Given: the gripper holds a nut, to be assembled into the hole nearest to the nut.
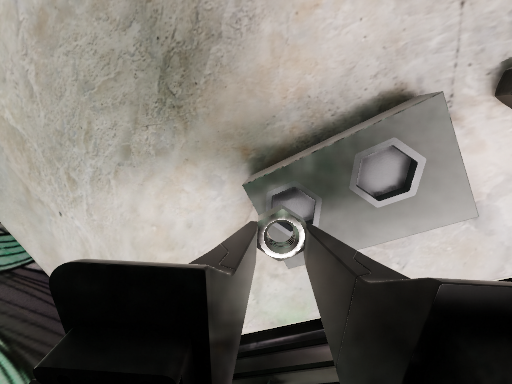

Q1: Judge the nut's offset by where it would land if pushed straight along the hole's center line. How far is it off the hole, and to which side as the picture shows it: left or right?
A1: 5.4 mm to the left

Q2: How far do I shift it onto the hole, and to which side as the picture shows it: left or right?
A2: 5.4 mm to the right

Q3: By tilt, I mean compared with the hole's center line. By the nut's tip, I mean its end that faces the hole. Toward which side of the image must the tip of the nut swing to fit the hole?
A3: Right

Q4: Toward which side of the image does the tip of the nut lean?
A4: Left

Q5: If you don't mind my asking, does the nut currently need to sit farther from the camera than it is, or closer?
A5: closer

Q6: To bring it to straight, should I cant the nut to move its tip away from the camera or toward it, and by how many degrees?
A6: Tip toward the camera, 12°

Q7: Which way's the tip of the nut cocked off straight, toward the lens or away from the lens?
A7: Away

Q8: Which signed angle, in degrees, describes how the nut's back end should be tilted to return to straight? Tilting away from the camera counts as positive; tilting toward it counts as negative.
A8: +12°
